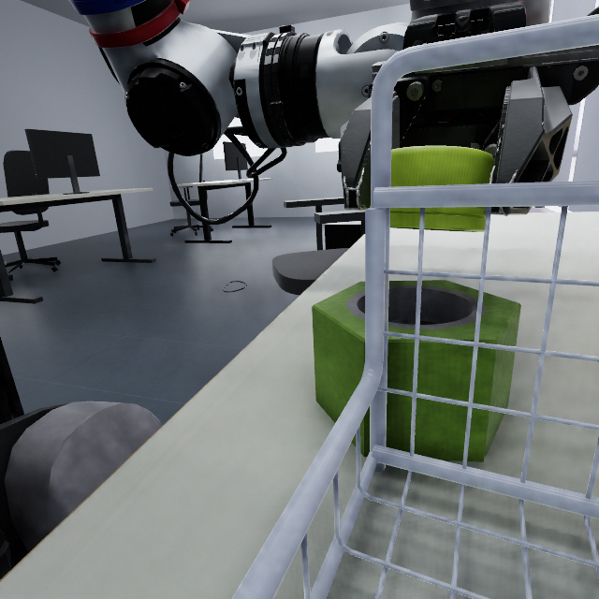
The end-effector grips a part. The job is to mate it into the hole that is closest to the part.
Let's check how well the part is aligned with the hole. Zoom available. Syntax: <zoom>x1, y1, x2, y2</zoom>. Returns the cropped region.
<zoom>230, 100, 500, 370</zoom>
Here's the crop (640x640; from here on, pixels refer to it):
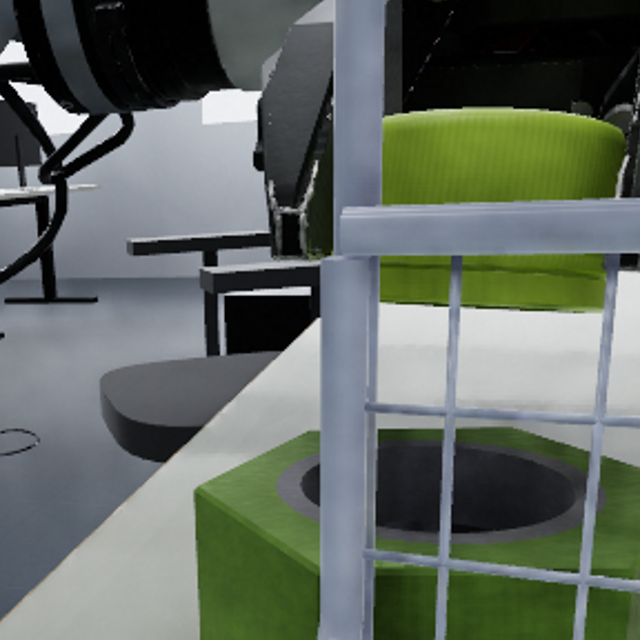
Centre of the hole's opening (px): (433, 483)
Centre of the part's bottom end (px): (462, 306)
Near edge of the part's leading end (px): (465, 304)
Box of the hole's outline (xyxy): [300, 446, 577, 533]
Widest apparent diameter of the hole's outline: 277 px
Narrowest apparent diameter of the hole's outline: 86 px
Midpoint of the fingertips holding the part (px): (444, 238)
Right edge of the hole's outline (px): (576, 489)
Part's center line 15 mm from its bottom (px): (477, 165)
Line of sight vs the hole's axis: 71°
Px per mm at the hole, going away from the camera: 2.7
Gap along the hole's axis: 21 mm
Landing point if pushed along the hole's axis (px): (453, 488)
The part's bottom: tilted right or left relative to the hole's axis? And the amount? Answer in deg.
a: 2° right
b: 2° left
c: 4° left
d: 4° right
c
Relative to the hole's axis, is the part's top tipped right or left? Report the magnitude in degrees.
Right, 4°
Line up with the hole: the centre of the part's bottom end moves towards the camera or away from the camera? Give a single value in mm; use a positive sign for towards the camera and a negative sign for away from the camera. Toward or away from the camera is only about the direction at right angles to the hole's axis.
-1
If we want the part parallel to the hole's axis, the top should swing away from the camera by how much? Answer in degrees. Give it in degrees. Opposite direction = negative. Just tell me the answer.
-9
